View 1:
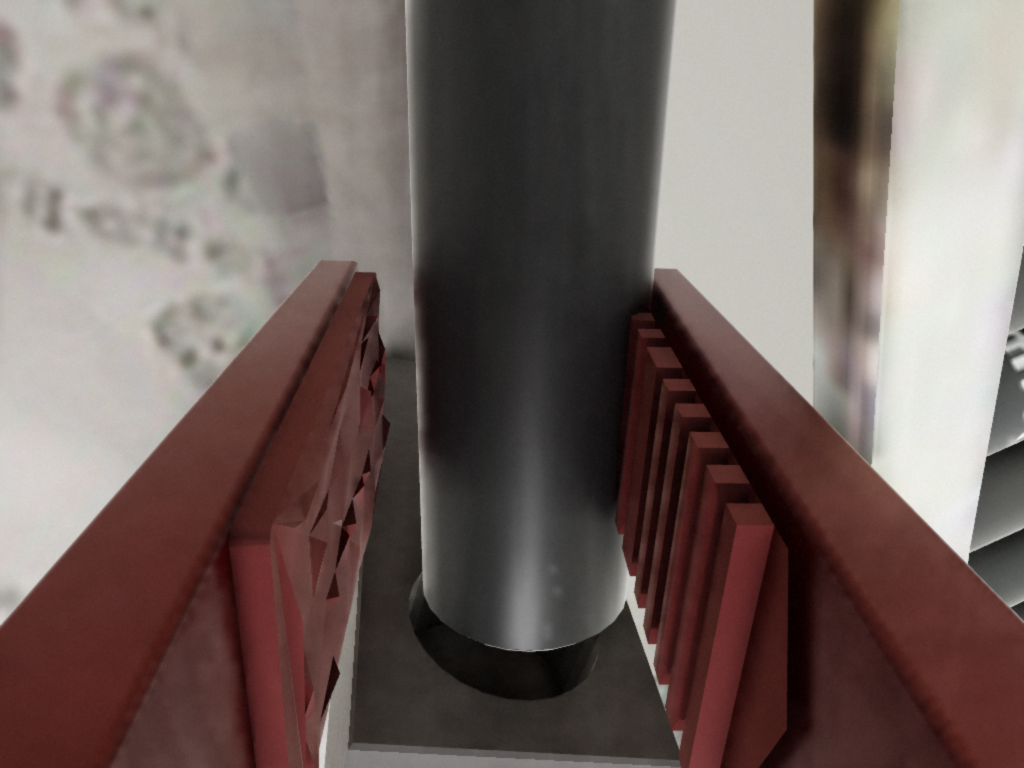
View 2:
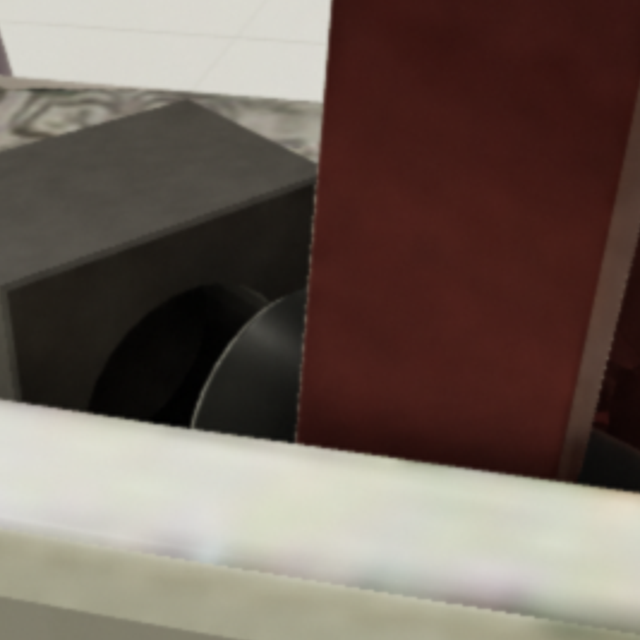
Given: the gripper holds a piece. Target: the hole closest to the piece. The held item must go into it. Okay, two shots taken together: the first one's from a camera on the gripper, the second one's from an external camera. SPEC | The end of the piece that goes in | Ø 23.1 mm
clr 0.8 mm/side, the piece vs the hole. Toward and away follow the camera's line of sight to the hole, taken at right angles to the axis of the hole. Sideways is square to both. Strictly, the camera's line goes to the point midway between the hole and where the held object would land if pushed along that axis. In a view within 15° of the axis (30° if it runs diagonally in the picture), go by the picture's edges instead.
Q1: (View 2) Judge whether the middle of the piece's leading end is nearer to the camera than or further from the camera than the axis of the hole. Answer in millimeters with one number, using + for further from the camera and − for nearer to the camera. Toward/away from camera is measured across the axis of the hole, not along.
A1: -3.3

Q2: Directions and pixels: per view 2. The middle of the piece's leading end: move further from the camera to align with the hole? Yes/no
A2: Yes

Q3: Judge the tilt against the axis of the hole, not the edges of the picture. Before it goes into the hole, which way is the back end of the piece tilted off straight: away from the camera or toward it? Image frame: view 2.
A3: The back end is tilted 15° away from the camera.

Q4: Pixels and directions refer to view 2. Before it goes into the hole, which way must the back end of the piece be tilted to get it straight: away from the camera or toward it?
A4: The back end must be tilted 15° toward the camera.
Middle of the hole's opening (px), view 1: (505, 616)
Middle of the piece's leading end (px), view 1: (525, 591)
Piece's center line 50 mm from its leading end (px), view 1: (538, 134)
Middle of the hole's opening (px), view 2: (193, 398)
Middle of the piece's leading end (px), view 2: (258, 391)
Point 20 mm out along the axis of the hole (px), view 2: (325, 490)
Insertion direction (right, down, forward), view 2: [-0.73, -0.41, 0.55]
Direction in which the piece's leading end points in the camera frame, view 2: [-0.84, -0.44, 0.31]
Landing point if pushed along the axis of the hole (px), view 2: (197, 350)
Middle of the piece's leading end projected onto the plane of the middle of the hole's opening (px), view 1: (504, 649)

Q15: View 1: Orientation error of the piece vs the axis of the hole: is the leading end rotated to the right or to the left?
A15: Right

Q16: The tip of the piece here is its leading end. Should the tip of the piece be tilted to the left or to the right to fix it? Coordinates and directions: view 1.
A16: The tip should be tilted to the left.

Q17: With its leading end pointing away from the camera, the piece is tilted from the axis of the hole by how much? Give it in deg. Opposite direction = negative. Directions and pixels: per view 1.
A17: -3

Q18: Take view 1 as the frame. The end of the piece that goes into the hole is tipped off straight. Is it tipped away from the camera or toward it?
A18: toward
